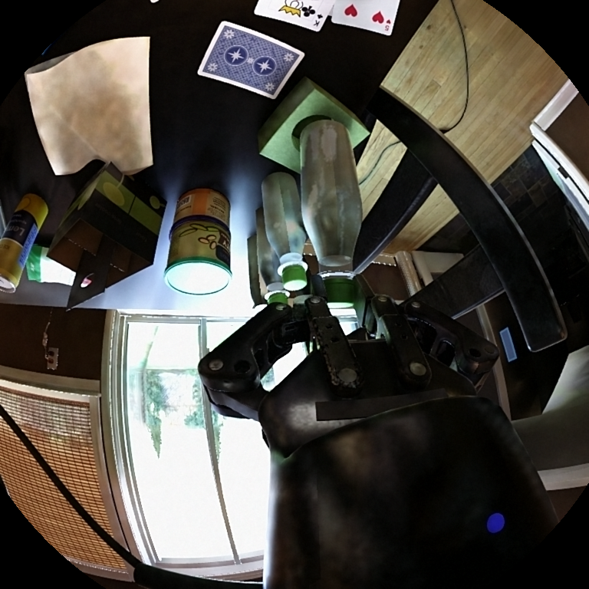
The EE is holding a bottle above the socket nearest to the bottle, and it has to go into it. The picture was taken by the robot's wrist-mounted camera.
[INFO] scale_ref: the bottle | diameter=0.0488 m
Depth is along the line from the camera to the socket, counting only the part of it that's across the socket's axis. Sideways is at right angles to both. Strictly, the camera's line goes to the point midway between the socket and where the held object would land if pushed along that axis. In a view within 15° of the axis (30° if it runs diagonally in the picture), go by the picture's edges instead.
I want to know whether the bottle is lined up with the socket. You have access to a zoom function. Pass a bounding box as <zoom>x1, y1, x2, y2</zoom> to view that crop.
<zoom>180, 30, 470, 320</zoom>
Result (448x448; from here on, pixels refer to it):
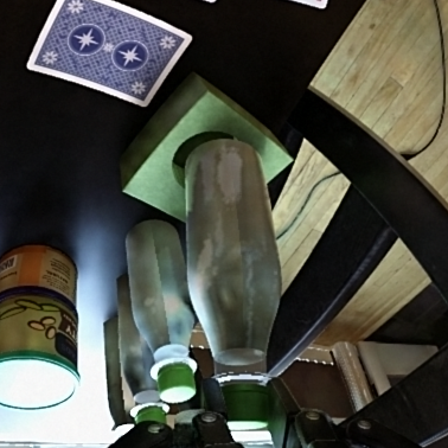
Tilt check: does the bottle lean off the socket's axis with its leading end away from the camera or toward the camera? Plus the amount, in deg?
8° toward
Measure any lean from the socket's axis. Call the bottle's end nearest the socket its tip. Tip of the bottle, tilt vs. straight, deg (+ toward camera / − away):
8°
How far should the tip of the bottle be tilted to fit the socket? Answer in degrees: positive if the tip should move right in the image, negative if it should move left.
-13°
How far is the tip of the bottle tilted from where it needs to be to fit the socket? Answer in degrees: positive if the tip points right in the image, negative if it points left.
+13°
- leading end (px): [224, 167]
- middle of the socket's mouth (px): [210, 164]
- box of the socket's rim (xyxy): [171, 131, 247, 194]
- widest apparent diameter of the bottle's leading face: 77 px
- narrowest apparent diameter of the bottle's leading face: 54 px
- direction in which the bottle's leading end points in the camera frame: [0.00, -0.98, 0.20]
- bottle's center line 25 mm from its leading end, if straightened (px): [234, 186]
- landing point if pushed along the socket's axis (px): [221, 162]
